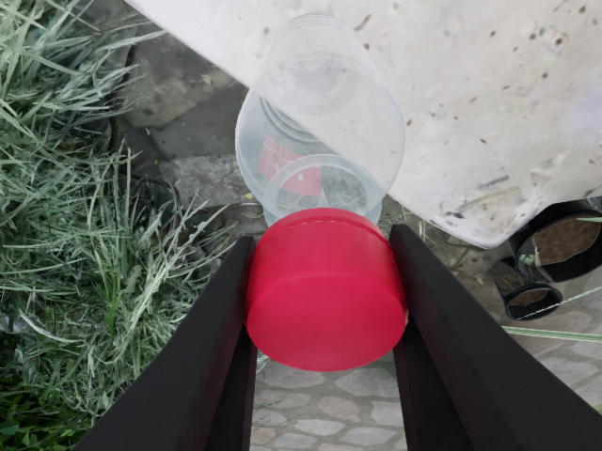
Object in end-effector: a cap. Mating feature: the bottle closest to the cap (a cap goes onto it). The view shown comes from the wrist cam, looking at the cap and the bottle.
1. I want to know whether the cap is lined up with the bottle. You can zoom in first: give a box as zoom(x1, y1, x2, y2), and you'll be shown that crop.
zoom(210, 180, 410, 380)
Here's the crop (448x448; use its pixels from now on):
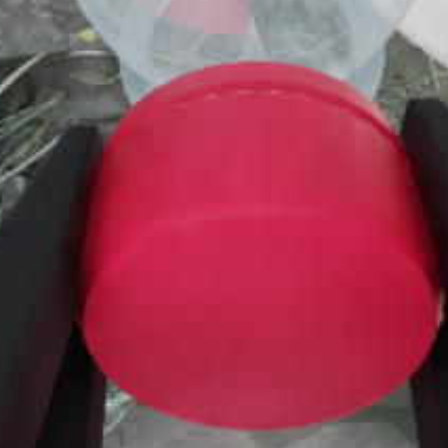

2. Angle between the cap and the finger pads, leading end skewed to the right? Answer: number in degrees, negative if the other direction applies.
0.2

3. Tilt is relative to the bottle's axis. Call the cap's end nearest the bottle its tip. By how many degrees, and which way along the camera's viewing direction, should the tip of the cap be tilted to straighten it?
2.3° toward the camera

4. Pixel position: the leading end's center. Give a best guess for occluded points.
(251, 190)

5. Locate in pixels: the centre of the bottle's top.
(254, 152)

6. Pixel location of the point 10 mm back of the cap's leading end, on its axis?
(255, 264)

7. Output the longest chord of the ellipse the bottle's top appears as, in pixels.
233

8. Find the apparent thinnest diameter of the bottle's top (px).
174

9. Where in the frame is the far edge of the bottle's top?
(257, 232)

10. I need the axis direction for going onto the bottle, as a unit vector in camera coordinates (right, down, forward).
[0.02, -0.62, 0.79]

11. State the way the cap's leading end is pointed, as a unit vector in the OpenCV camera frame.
[0.02, -0.58, 0.81]

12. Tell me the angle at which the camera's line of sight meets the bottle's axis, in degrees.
42.1

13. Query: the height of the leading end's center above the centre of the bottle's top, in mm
5

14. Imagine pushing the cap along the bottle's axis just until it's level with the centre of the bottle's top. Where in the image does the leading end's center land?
(250, 158)

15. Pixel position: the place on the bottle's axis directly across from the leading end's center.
(256, 184)

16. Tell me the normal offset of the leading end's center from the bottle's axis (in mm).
1
